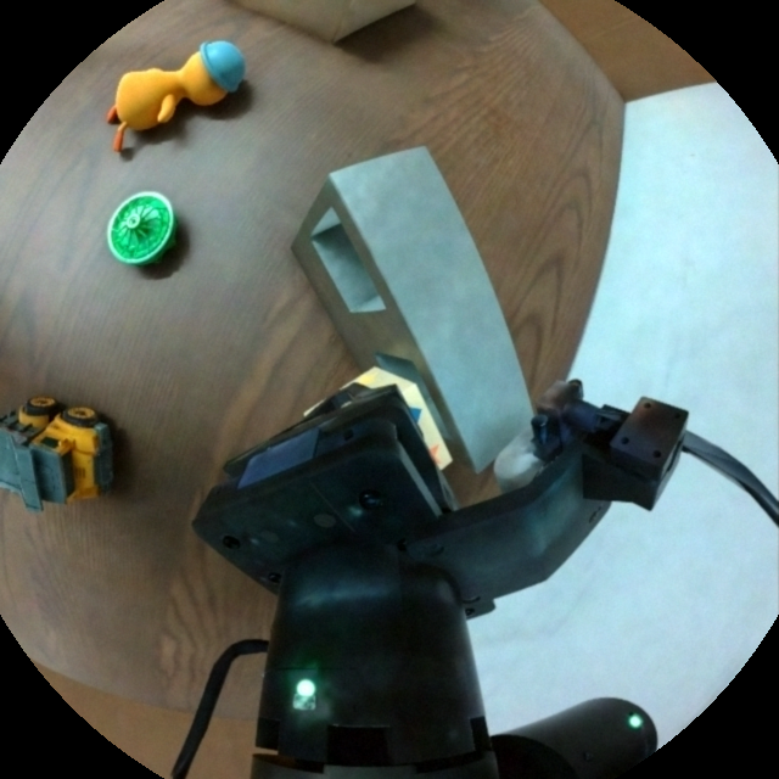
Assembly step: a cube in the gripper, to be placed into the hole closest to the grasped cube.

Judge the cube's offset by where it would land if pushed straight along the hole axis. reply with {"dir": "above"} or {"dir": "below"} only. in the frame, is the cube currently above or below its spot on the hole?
{"dir": "below"}
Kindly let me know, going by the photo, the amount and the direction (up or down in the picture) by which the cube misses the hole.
Down, 8.6 mm
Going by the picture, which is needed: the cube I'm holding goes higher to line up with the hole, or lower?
higher
